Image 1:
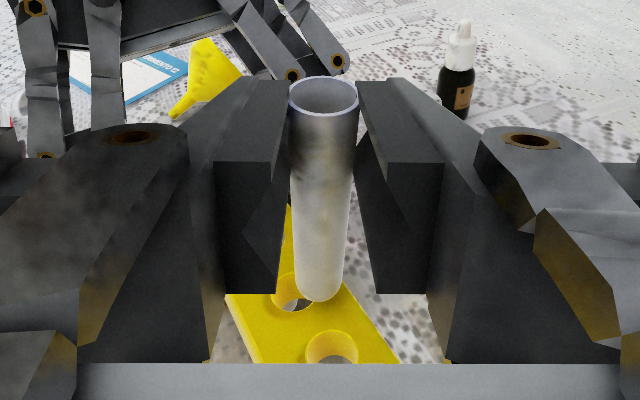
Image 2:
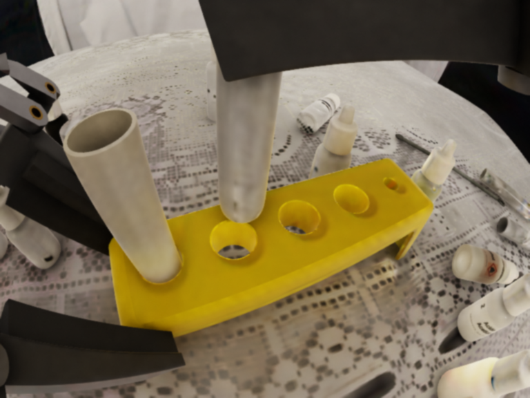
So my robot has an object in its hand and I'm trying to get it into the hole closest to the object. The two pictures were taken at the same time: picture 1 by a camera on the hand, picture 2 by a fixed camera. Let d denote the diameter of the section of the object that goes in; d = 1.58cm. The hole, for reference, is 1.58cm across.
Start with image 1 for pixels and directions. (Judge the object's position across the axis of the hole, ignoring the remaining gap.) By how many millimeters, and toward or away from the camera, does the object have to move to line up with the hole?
3.2 mm away from the camera.

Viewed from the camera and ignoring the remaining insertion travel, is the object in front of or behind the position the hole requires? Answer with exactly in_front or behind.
in_front

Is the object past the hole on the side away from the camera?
No

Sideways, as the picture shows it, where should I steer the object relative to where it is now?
Further left

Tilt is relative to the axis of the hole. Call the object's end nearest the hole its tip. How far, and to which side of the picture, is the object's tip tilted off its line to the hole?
5.3° to the left

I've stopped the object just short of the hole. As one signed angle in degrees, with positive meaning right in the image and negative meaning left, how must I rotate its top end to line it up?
-5.3°

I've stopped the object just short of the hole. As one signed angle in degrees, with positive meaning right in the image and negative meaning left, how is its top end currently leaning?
5.3°
